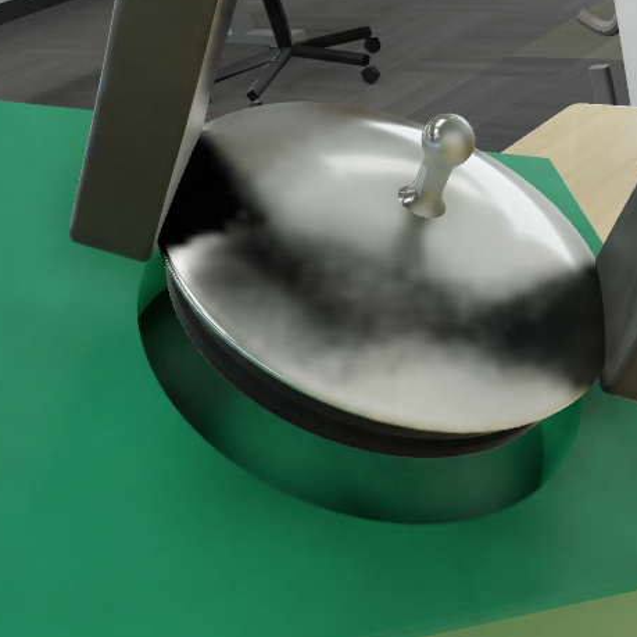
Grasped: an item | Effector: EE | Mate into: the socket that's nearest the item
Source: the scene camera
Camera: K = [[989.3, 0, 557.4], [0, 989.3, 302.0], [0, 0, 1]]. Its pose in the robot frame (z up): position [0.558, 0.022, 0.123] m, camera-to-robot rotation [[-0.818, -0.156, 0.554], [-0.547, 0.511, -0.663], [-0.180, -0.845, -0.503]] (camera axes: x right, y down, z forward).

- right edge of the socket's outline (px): (580,419)
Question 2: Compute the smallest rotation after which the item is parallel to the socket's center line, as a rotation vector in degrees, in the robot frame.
[0, -1, 0]
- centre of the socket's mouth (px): (378,332)
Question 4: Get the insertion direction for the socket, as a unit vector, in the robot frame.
[0.55, 0.20, -0.81]
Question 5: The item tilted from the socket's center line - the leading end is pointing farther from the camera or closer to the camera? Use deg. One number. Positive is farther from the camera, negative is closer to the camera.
-0.2
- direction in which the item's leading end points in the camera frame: [-0.41, 0.70, 0.58]
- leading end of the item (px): (381,295)
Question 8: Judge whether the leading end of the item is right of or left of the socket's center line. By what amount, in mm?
left, 1 mm
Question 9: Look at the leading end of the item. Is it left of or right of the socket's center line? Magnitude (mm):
left, 1 mm
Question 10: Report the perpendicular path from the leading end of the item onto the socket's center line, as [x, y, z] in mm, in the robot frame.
[0.4, -3.6, -0.6]
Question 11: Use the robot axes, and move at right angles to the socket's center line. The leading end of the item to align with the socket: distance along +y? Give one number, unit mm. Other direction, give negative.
-4
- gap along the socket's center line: 8 mm
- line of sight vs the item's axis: 50.3°
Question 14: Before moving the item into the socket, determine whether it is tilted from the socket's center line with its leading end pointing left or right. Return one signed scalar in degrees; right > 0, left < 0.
0.5
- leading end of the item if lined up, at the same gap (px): (400,283)
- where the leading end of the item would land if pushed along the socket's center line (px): (359,344)
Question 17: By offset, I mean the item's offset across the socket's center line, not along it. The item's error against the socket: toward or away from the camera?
Toward
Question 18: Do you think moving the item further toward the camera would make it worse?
Yes
